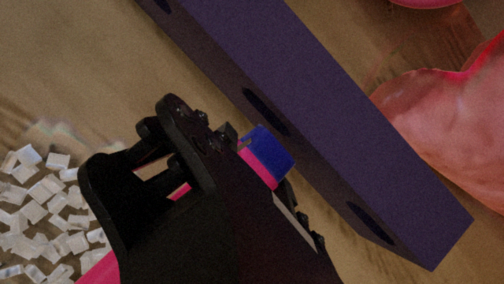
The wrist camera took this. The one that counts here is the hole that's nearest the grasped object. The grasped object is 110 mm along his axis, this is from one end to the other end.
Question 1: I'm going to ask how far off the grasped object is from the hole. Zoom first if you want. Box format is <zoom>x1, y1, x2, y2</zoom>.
<zoom>210, 70, 350, 210</zoom>
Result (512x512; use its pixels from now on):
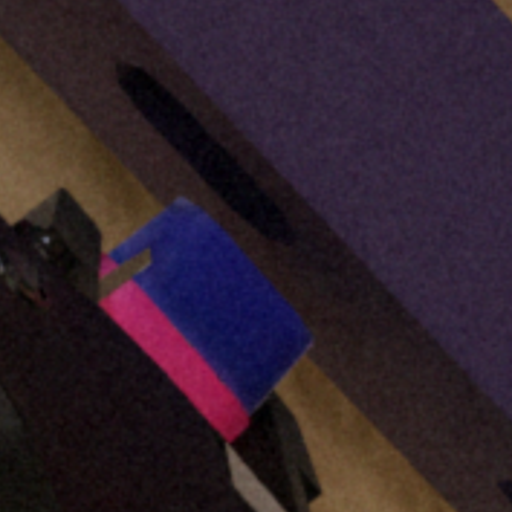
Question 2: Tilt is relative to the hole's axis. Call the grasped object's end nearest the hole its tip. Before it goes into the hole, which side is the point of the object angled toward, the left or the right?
It's angled toward the right.
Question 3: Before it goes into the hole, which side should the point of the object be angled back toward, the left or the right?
It should be angled back toward the left.
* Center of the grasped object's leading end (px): [245, 271]
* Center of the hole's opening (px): [204, 155]
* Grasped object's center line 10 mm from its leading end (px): [183, 331]
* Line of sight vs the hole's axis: 76 degrees
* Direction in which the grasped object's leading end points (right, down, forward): [0.72, -0.68, 0.15]
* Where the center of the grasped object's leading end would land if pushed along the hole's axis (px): [283, 233]
